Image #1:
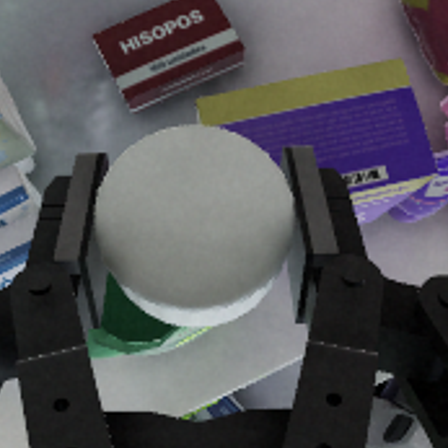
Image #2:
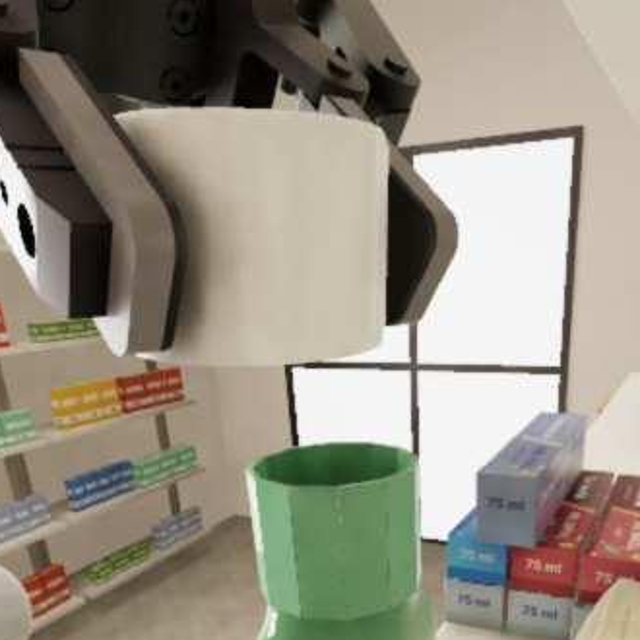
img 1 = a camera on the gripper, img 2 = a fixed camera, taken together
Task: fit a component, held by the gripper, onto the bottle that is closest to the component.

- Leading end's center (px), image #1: (196, 246)
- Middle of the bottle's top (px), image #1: (129, 291)
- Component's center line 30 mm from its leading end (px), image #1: (195, 219)
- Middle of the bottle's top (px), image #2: (332, 462)
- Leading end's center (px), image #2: (261, 342)
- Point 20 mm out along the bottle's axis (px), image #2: (325, 368)
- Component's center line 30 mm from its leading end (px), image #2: (247, 141)
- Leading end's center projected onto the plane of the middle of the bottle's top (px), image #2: (278, 493)
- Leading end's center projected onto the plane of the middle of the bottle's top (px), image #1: (197, 255)

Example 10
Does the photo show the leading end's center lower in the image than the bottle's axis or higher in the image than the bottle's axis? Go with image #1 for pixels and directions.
Higher

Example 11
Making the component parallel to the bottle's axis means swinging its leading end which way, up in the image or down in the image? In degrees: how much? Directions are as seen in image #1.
Up, 5.0°

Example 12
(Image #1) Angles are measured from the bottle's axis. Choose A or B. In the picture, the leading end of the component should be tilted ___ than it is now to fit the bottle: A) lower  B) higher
B

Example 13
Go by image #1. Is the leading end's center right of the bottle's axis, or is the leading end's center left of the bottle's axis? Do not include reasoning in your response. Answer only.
Right

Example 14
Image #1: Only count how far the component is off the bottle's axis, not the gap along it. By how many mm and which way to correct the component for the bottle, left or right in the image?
19.9 mm left
